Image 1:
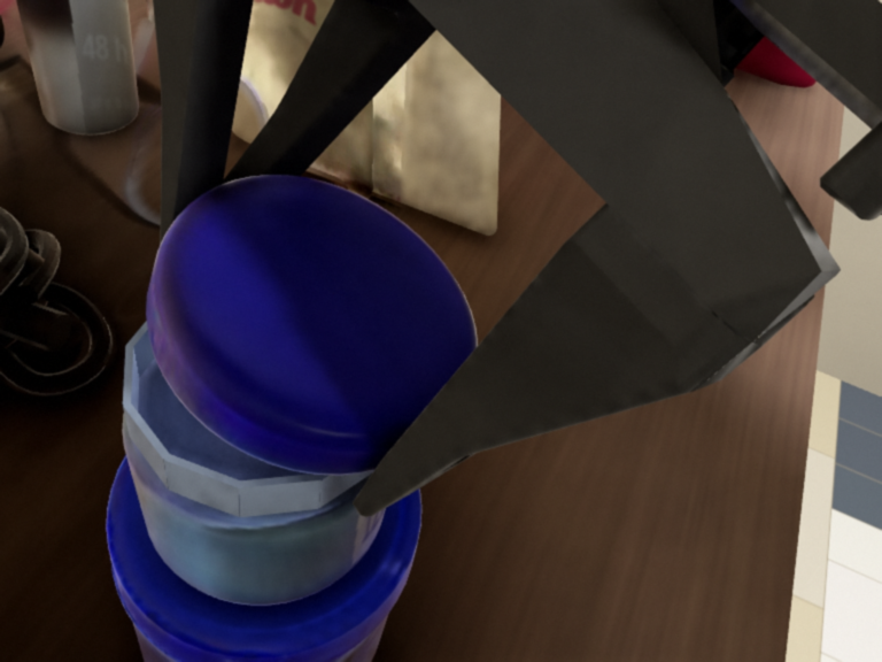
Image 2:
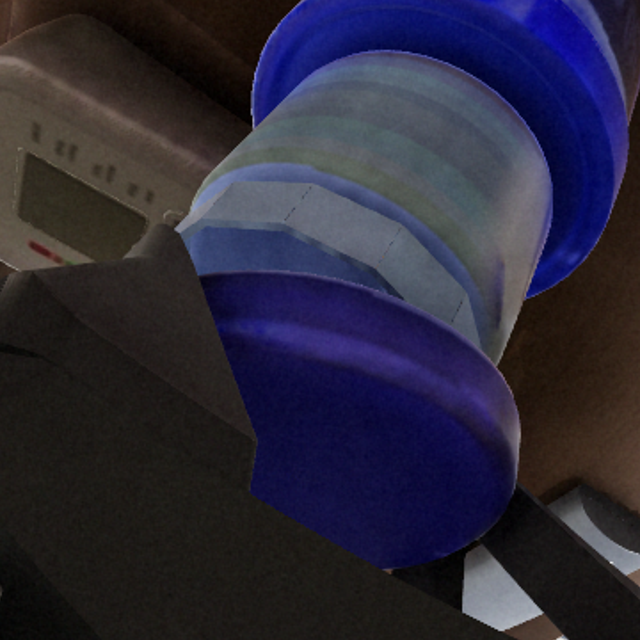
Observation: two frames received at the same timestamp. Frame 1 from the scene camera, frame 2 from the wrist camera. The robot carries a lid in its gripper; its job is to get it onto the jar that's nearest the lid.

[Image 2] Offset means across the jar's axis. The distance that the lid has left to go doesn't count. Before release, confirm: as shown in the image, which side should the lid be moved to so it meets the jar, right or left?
Left
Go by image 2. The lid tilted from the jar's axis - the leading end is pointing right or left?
left
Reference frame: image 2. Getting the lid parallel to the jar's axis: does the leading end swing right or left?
right
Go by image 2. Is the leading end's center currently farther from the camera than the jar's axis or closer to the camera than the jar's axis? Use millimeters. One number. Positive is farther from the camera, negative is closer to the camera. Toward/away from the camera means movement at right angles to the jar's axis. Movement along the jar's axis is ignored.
-4.1
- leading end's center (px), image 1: x=311, y=337
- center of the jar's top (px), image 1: x=269, y=365
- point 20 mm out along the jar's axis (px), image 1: x=270, y=293
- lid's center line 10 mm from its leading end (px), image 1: x=327, y=304
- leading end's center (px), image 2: x=313, y=404
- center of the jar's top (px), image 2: x=294, y=356
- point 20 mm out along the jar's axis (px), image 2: x=229, y=450
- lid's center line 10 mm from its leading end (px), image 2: x=299, y=460
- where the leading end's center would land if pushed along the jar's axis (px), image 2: x=338, y=365
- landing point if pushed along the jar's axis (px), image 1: x=309, y=366
